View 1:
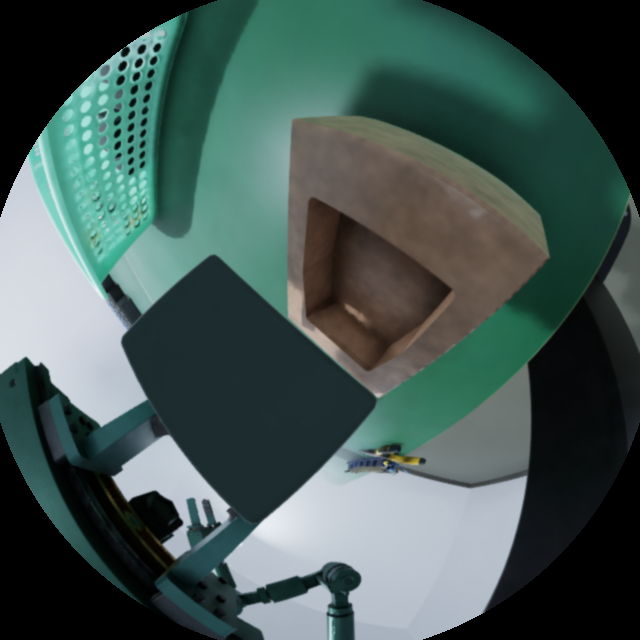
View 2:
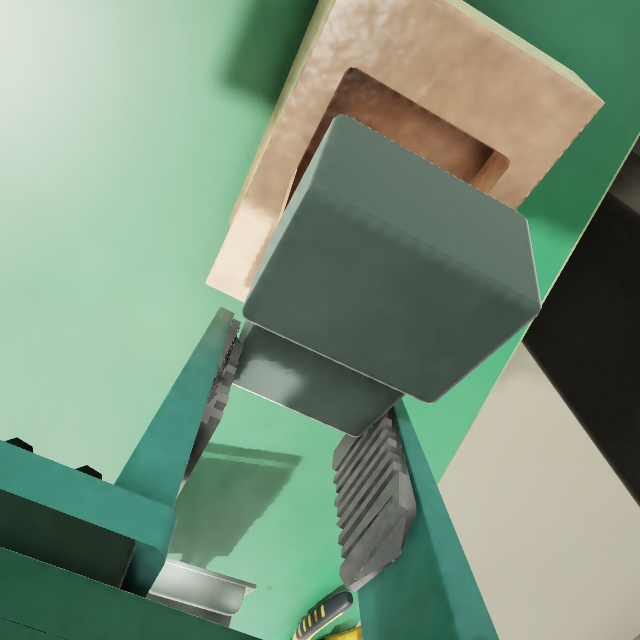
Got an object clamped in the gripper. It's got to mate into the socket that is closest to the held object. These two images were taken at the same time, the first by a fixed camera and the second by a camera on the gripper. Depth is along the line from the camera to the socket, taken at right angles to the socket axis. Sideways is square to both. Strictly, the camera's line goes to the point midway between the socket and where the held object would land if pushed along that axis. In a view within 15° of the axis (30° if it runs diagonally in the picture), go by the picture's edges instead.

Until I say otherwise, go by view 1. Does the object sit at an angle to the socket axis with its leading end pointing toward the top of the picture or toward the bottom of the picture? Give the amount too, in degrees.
Up, 3 deg
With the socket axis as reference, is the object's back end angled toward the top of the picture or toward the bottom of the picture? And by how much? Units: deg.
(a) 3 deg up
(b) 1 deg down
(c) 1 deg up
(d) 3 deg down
d
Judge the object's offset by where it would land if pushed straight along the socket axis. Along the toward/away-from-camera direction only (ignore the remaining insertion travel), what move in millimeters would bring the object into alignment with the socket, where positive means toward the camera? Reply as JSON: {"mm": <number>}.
{"mm": -1}
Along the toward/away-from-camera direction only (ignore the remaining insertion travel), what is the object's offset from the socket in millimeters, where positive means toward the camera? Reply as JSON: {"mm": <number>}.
{"mm": 1}
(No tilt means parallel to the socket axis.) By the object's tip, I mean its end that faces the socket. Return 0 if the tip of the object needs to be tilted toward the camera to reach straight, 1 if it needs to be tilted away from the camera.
1
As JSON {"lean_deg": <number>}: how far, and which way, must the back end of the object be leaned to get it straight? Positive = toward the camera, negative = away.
{"lean_deg": 7}
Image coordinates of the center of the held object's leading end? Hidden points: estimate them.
[294, 358]
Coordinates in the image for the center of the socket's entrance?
[351, 306]
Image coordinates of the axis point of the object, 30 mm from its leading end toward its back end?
[223, 428]
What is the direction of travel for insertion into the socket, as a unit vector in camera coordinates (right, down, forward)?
[0.68, -0.59, 0.44]
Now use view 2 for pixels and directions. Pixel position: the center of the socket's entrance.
[369, 215]
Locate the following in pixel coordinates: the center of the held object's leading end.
[364, 264]
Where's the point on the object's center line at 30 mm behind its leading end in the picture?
[346, 355]
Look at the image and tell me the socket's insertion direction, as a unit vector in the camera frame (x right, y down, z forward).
[0.13, -0.60, 0.79]
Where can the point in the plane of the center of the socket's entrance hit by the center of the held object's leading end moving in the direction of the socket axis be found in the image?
[371, 214]
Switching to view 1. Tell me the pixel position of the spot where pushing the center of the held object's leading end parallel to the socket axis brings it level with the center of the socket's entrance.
[352, 306]
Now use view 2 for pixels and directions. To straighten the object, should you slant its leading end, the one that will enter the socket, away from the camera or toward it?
away
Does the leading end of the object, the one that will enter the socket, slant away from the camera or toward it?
toward
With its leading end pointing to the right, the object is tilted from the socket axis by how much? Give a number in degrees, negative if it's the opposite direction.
+2
